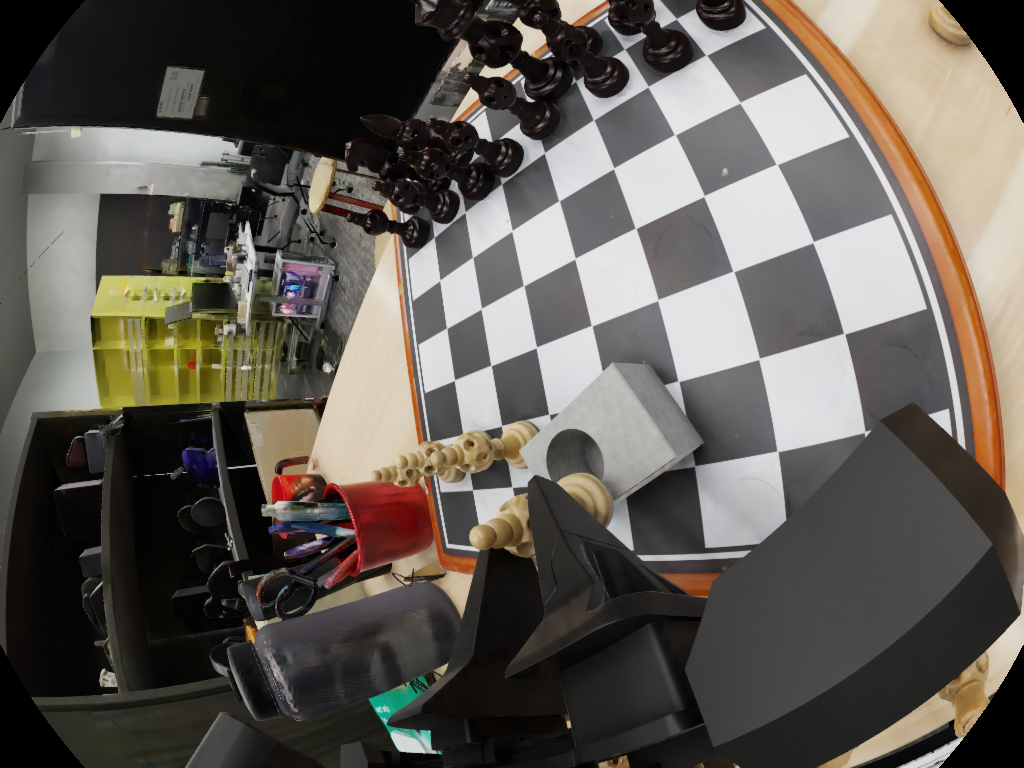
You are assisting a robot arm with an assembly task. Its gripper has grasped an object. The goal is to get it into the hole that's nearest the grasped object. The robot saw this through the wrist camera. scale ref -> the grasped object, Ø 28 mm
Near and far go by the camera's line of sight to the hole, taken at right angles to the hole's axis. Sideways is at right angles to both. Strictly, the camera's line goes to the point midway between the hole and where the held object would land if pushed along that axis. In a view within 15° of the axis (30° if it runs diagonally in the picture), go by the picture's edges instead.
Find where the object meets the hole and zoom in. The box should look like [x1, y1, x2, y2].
[460, 370, 740, 650]
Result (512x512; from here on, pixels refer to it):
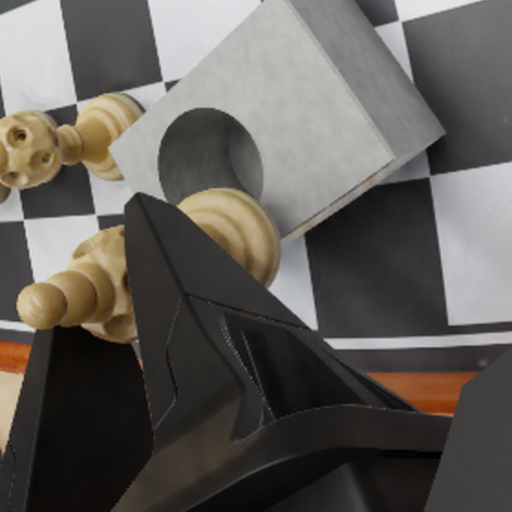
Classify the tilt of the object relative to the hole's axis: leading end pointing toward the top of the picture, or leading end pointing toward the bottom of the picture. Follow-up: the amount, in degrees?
down, 2°
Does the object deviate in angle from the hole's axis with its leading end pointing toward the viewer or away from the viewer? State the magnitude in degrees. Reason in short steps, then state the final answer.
If it were straight, the object would be seen about 37° from end-on
It's seen about 30° from end-on
Its tail end leans 37 - 30 = 7° toward the viewer, so its leading end points away from the viewer
Final answer: away, 7°
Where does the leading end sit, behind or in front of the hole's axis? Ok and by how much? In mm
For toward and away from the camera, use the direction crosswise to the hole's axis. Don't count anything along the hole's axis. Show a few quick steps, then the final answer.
Leading end at (229, 246), hole at (207, 171)
Gap along the axis ≈ 3.7 mm
Pushed straight in, it lands at (238, 242)
Its miss has a component of 4.2 px toward the viewer
Scale that way ≈ 3.41 px/mm
Offset = 4.2 / 3.41 = 1.2 mm
Final answer: in front, 1.2 mm
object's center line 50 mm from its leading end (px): (96, 294)
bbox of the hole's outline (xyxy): [157, 107, 263, 233]
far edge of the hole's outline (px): (162, 190)
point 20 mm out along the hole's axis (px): (154, 187)
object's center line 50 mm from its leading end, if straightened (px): (74, 312)
